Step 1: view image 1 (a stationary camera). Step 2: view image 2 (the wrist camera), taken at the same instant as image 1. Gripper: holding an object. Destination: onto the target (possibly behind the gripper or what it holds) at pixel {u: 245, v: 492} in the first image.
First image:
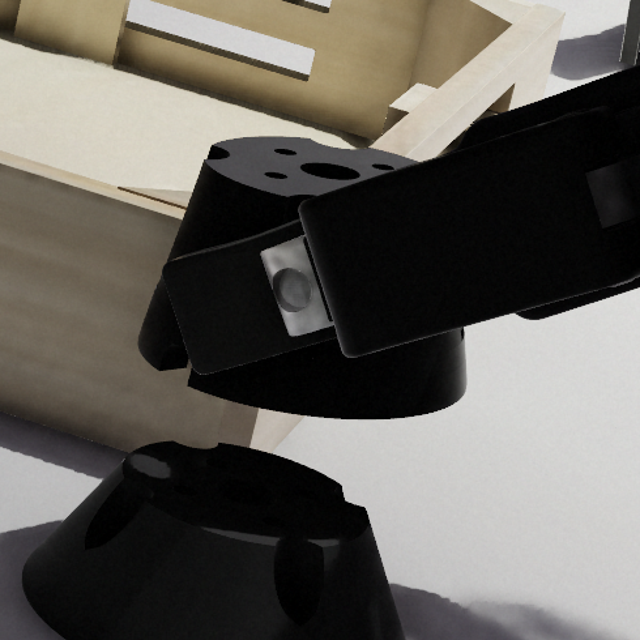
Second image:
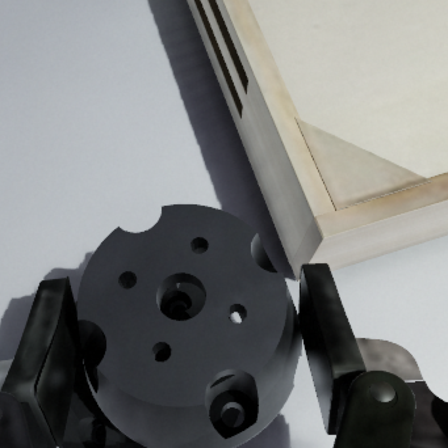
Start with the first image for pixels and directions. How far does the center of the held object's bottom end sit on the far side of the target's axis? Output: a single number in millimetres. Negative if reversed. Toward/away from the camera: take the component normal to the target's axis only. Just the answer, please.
+19.3

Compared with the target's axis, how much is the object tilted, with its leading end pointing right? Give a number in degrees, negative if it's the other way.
+5

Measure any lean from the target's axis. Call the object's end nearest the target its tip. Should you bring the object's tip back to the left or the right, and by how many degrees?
The left, 5°

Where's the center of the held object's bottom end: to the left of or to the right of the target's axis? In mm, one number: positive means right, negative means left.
+4.4

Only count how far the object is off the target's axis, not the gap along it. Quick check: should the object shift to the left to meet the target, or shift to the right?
It should shift to the left.

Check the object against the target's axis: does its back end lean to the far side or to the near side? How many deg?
1° to the far side
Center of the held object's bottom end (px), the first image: [302, 362]
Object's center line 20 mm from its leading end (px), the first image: [317, 261]
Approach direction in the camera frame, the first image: [-0.23, 0.90, 0.36]
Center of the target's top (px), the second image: [134, 363]
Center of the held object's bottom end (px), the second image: [191, 337]
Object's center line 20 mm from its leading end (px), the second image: [186, 317]
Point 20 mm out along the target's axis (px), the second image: [124, 356]
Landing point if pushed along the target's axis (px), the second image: [193, 347]
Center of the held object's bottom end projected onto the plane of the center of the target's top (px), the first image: [277, 462]
